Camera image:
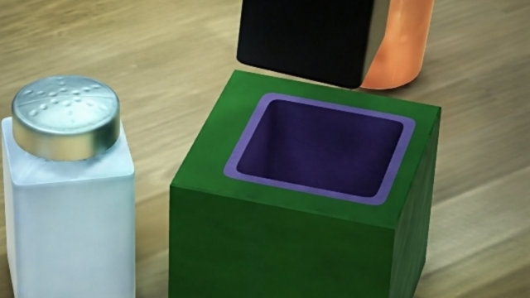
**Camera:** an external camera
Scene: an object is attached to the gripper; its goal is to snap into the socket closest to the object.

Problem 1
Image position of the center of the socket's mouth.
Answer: [321, 146]
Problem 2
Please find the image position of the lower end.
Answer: [311, 49]
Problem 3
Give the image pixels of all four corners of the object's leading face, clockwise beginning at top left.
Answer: [267, 7], [386, 34], [358, 94], [232, 65]
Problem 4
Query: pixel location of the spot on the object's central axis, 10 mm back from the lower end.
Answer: [315, 18]
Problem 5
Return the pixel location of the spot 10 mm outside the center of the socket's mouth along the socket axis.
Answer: [323, 117]
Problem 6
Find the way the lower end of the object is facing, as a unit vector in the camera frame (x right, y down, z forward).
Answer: [-0.10, 0.83, 0.55]
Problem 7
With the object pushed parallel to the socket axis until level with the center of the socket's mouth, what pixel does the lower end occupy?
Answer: [306, 131]
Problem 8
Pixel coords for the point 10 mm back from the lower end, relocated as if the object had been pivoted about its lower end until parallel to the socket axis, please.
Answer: [313, 18]
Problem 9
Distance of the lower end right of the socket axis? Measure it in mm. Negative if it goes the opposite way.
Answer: -4.5
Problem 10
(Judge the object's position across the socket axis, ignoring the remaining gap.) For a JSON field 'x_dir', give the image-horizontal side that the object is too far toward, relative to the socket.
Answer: left
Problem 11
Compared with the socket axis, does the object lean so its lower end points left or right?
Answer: Left
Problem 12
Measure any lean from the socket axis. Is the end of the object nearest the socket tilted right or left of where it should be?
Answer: left
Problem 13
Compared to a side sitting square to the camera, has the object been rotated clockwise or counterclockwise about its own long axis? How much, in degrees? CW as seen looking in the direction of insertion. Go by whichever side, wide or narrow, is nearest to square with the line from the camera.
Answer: 11° clockwise
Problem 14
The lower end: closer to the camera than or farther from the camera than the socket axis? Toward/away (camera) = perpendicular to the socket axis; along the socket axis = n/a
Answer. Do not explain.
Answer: Farther
